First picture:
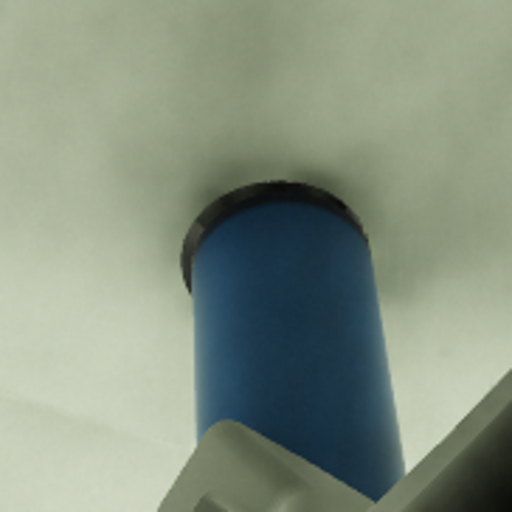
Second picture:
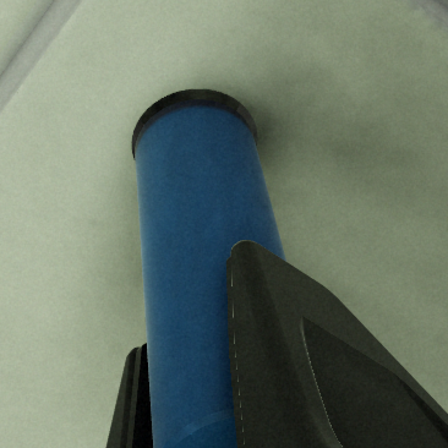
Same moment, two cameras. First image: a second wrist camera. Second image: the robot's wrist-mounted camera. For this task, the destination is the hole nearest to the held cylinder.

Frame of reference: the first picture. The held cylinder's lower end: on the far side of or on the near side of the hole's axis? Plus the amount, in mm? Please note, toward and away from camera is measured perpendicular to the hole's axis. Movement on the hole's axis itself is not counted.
0 mm

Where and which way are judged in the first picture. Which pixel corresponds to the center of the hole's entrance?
(275, 261)

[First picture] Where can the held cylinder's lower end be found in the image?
(281, 263)

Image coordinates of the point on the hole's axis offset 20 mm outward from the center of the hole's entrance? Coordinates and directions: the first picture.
(288, 405)

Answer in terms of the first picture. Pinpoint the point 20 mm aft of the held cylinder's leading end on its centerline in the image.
(293, 407)

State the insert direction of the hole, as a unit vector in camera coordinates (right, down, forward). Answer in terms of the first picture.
[-0.02, -0.58, 0.81]

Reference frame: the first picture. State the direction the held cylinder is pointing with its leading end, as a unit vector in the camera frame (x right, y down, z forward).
[-0.01, -0.58, 0.81]

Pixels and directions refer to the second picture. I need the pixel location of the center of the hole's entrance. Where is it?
(194, 143)

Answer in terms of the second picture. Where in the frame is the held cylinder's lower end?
(194, 148)

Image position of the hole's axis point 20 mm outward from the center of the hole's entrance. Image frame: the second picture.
(210, 241)

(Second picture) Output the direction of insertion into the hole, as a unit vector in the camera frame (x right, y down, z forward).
[-0.09, -0.59, 0.81]

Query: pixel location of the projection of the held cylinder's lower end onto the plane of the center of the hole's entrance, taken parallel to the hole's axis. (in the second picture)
(194, 146)

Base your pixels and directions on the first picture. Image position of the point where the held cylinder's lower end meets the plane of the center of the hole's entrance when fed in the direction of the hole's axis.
(281, 260)
